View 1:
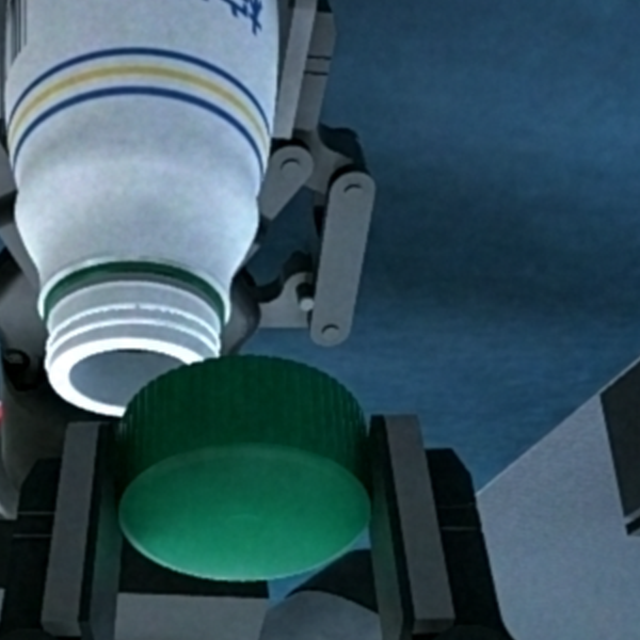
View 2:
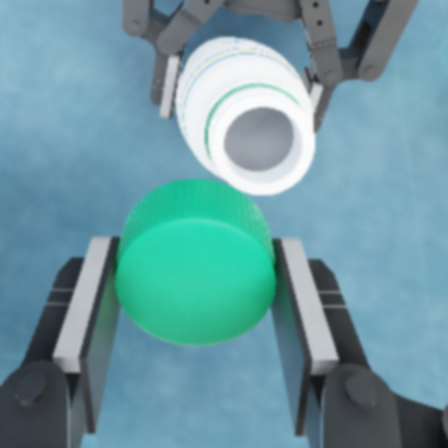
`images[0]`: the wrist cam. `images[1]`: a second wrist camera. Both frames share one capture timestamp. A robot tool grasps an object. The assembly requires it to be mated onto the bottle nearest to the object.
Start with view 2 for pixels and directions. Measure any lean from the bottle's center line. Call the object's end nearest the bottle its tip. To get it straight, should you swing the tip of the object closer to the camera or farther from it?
farther
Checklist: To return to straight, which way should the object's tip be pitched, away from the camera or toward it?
The tip should be pitched 13° away from the camera.
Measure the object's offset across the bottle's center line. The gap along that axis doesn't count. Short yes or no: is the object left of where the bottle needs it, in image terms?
Yes
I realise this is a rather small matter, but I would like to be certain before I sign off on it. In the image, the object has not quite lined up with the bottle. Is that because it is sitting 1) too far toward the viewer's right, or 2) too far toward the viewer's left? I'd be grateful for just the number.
2
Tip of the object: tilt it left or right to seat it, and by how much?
Left by 3°
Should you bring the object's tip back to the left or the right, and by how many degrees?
The left, 3°
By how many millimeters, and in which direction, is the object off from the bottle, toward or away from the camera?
16.7 mm away from the camera
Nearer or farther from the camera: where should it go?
nearer
